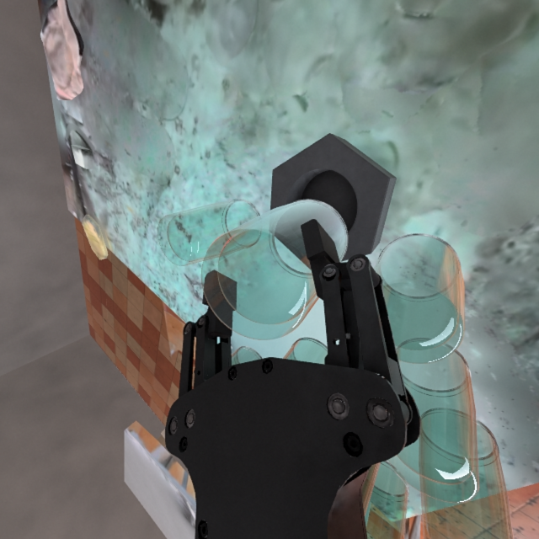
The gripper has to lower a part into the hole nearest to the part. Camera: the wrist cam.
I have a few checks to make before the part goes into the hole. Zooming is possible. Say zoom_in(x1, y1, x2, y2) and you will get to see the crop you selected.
zoom_in(130, 90, 400, 360)
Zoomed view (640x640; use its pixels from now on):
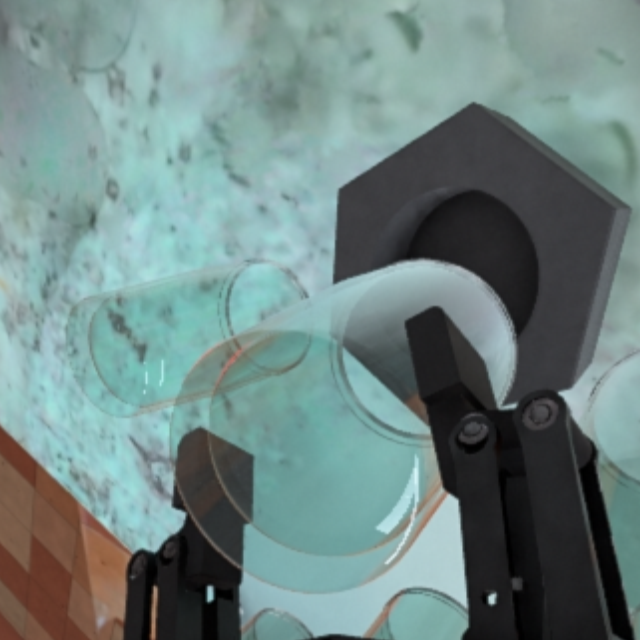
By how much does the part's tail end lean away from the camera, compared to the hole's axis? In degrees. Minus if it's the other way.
-11
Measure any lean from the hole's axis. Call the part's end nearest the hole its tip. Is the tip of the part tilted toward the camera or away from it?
away
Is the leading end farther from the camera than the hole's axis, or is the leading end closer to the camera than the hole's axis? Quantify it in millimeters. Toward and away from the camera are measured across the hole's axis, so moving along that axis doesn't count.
7.8 mm farther
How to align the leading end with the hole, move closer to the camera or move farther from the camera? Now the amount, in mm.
7.8 mm closer
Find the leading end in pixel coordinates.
(422, 354)
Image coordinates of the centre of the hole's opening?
(447, 283)
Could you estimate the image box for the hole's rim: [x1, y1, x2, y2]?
[370, 186, 538, 369]
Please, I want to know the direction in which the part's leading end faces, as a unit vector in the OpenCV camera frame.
[0.37, -0.31, 0.87]
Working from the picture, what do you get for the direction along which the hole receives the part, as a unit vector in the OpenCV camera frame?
[0.54, -0.31, 0.78]
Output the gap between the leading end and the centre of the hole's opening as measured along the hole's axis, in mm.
24.8
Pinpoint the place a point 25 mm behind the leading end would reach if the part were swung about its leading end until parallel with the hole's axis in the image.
(389, 370)
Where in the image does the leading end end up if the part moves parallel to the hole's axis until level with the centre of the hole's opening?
(448, 340)
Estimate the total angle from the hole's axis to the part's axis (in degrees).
11
